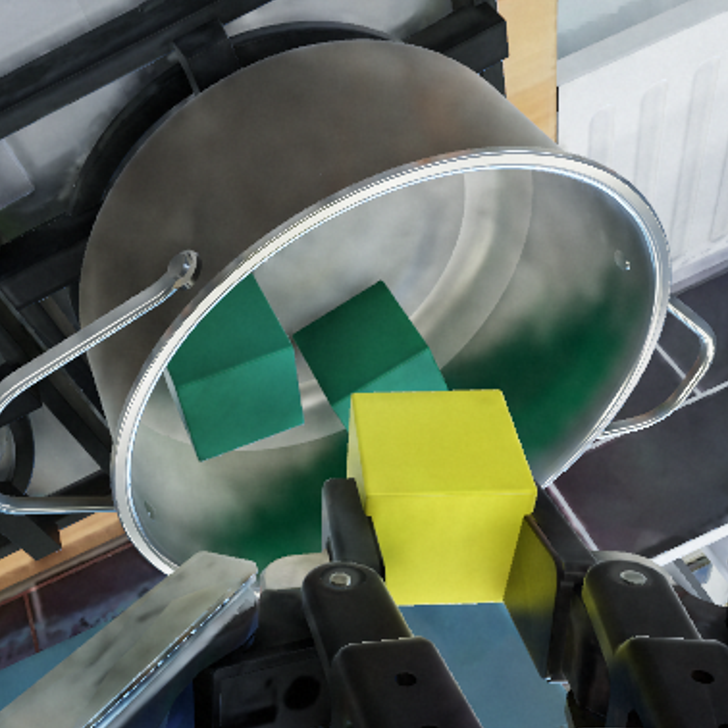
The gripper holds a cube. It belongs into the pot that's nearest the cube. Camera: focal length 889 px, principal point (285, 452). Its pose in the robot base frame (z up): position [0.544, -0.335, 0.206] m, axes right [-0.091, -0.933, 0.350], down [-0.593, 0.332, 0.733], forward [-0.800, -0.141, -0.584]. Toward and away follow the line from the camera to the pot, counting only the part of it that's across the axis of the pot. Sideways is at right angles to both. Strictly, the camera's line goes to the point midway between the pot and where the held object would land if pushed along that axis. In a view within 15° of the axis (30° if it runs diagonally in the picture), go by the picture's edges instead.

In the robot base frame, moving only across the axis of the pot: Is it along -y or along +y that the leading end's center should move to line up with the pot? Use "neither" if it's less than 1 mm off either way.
-y

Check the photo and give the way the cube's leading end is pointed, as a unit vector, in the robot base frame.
[-0.21, -0.29, -0.93]

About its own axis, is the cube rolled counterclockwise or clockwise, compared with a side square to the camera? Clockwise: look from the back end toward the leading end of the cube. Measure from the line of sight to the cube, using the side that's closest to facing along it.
Clockwise

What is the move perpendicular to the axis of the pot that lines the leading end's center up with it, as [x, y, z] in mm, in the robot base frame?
[-6.1, -2.4, 0.0]

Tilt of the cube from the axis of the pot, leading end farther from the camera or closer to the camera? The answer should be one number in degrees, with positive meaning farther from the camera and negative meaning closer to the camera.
18

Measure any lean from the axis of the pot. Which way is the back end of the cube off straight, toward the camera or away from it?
Toward the camera, by 18°.

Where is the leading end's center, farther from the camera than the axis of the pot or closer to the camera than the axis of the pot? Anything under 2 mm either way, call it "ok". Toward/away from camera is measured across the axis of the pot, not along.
Closer

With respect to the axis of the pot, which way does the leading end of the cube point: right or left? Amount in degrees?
12° right

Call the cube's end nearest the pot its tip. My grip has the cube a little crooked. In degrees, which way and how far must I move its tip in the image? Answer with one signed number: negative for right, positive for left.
12°

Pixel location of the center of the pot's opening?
(403, 418)

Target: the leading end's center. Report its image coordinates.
(419, 447)

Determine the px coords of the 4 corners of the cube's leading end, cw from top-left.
(350, 391), (501, 387), (480, 497), (344, 501)

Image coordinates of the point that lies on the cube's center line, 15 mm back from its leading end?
(430, 498)

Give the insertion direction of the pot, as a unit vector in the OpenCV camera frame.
[-0.35, -0.73, 0.58]

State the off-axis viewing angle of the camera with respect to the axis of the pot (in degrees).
56

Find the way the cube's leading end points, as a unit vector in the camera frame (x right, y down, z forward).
[-0.03, -0.65, 0.76]

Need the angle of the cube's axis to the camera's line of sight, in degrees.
42

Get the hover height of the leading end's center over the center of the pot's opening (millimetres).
12.4
